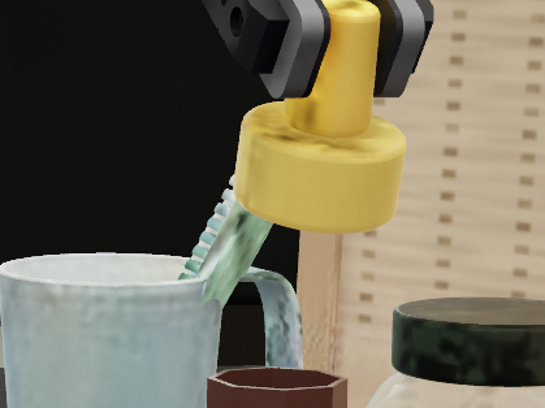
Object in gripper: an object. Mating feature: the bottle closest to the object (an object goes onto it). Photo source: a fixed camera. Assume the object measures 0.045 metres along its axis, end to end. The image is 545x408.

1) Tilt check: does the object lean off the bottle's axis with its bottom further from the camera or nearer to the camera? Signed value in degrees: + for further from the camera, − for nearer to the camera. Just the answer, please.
14
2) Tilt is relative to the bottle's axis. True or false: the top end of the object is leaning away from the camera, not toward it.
False
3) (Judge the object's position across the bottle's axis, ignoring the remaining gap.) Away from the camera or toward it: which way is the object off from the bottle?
away
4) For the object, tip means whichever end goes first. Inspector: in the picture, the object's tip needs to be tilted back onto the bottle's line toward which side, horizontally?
Right
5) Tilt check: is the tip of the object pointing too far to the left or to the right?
left
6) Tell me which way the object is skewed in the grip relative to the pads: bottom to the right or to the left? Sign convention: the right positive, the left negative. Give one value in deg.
1
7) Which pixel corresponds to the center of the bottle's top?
(277, 377)
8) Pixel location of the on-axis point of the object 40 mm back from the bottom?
(339, 28)
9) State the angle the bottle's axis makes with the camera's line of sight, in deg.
80°
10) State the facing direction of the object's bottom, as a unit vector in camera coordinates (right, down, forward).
[-0.12, 0.92, 0.38]
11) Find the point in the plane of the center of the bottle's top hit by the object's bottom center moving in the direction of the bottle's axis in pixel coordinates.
(309, 370)
